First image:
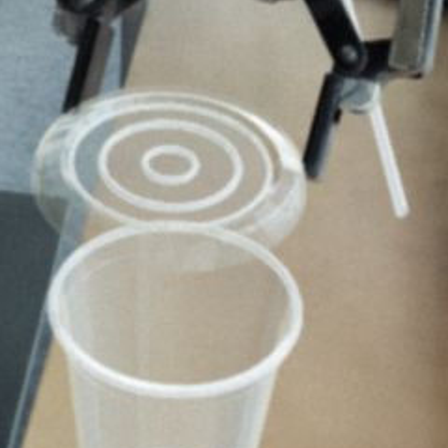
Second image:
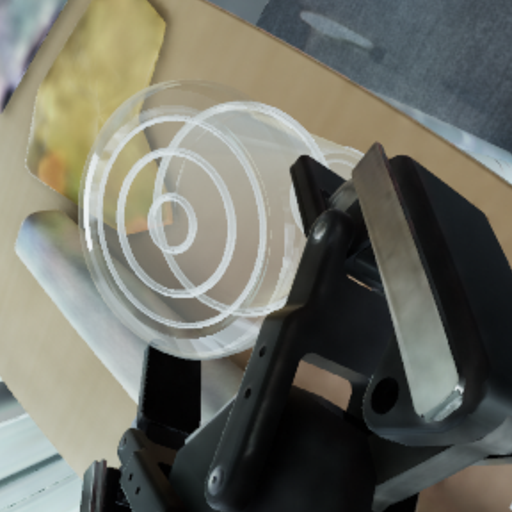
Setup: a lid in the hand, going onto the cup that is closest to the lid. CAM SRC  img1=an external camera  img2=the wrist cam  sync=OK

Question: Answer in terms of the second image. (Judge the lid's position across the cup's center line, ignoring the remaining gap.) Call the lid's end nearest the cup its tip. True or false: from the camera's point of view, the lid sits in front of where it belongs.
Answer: True

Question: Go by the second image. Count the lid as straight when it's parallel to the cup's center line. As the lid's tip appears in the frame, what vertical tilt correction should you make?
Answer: Tip tilted down

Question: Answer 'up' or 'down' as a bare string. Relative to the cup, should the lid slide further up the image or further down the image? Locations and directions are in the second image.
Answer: up
